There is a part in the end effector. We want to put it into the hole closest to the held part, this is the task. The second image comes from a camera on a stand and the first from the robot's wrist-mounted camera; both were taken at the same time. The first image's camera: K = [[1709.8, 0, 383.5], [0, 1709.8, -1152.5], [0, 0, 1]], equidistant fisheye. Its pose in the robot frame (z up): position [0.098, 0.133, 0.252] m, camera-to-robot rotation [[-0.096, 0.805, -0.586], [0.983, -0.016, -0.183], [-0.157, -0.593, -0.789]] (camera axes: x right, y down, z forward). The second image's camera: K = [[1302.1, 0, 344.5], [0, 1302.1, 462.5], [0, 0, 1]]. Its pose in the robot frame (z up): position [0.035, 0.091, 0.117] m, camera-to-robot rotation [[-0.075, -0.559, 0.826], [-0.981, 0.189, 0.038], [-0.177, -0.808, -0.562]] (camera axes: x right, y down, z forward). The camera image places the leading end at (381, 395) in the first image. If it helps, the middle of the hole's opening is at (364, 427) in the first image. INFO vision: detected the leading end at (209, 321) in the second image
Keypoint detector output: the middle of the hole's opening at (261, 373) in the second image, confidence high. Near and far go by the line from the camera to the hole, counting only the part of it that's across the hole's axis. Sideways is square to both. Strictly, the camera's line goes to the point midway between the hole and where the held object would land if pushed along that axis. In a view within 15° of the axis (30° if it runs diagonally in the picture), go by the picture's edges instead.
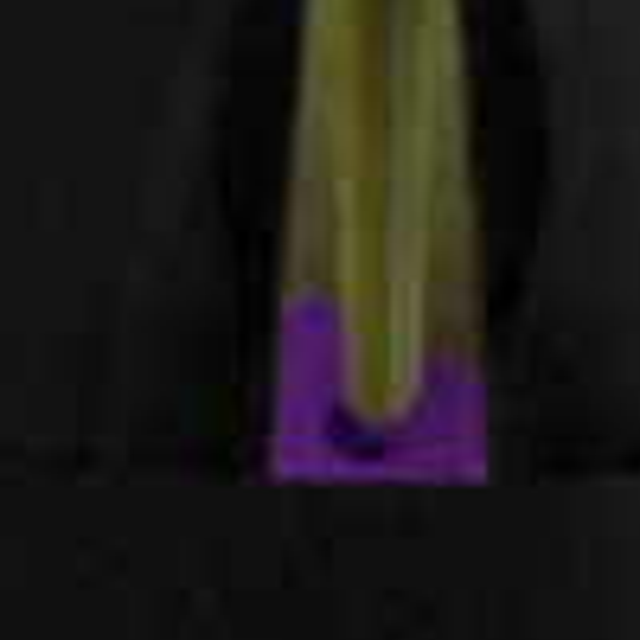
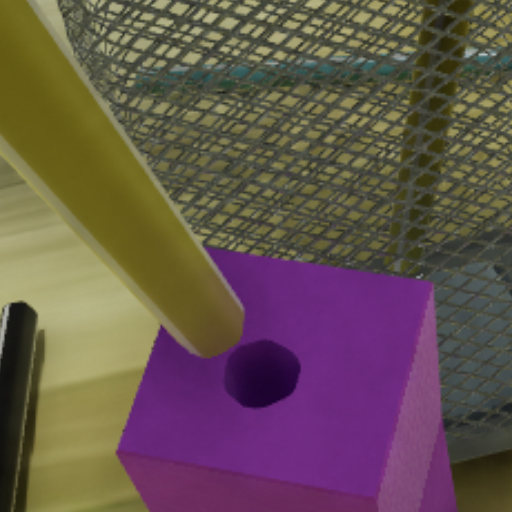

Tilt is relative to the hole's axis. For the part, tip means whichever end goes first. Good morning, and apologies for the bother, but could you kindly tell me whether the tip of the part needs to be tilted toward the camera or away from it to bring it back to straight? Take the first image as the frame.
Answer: Away

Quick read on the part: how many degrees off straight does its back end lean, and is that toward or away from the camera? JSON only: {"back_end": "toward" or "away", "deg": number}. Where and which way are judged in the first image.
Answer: {"back_end": "away", "deg": 10.8}

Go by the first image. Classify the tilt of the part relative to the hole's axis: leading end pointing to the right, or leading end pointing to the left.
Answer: Left
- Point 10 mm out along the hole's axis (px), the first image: (353, 408)
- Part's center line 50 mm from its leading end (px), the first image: (382, 136)
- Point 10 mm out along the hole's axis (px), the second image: (246, 326)
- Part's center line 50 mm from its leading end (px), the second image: (37, 108)
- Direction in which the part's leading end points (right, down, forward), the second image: [0.12, 0.17, 0.98]
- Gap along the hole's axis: 14 mm
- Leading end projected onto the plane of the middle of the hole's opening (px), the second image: (232, 387)
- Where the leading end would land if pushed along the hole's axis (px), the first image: (395, 423)
